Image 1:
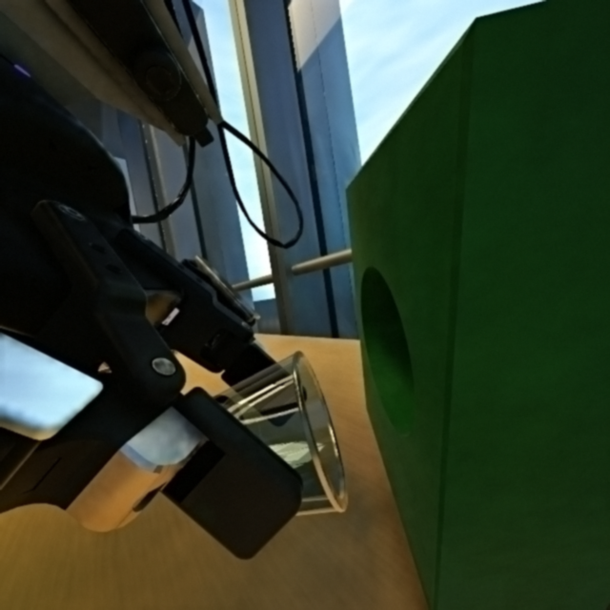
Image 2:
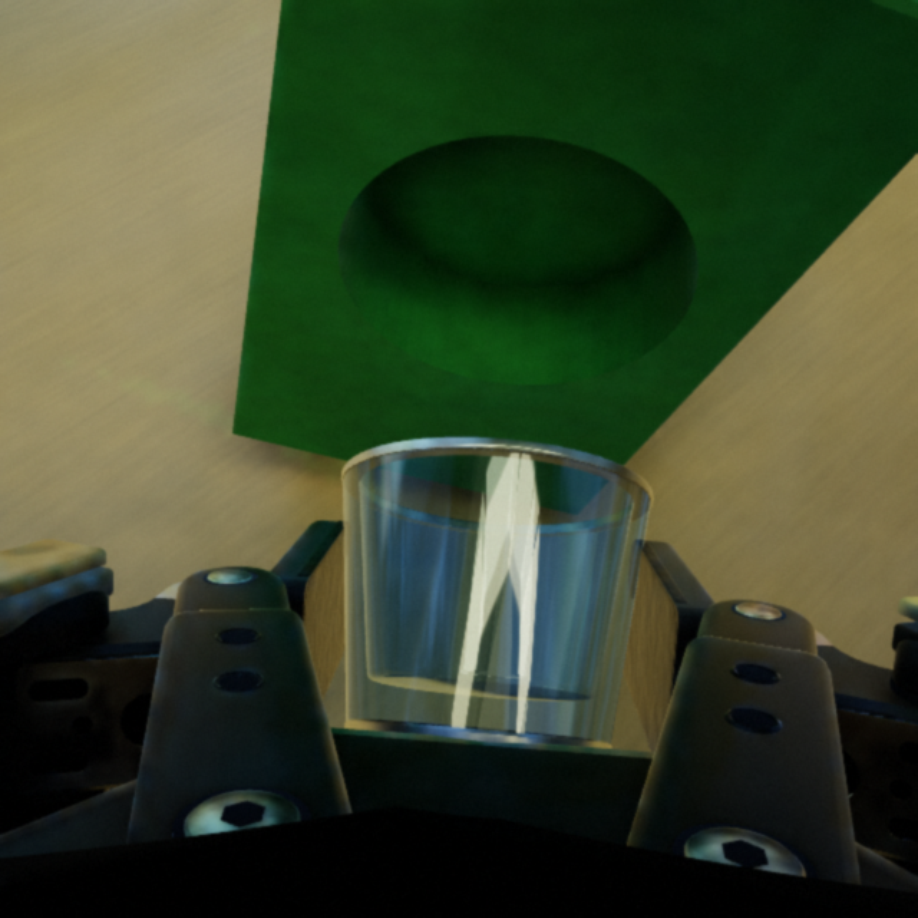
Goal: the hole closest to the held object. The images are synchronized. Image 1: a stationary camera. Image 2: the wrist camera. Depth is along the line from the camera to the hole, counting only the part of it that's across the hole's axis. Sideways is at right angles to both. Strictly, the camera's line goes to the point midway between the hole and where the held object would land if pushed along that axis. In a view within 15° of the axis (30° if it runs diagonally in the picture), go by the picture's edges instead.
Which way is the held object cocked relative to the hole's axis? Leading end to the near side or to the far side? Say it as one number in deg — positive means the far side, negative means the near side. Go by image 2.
-12

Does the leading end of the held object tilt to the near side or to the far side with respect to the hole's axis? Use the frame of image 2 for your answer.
near side

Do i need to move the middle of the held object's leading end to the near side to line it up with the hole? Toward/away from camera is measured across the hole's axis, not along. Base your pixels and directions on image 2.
yes

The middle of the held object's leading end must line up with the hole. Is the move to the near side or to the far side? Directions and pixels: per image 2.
near side

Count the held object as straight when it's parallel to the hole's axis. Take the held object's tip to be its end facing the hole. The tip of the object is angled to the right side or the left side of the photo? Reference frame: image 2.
It is angled to the left side.

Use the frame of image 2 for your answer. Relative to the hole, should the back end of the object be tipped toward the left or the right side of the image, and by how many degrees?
Toward the left side, 2 degrees

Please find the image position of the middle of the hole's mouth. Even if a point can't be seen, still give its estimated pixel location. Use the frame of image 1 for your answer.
x=379, y=344

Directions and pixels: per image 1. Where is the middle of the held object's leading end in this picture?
x=322, y=416

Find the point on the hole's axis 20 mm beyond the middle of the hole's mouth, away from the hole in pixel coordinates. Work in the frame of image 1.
x=321, y=352

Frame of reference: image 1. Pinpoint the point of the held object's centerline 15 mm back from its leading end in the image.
x=283, y=430

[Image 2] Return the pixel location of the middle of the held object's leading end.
x=496, y=488

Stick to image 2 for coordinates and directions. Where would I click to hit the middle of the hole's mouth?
x=514, y=281

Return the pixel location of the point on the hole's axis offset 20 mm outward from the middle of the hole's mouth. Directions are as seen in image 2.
x=502, y=389

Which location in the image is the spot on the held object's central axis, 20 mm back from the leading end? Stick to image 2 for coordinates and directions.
x=486, y=613

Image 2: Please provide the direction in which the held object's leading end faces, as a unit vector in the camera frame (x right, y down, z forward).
[0.09, -0.95, 0.31]

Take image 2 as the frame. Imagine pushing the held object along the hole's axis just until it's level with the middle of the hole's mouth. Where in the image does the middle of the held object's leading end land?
x=508, y=371

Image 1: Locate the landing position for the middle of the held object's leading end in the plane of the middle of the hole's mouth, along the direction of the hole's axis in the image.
x=388, y=409
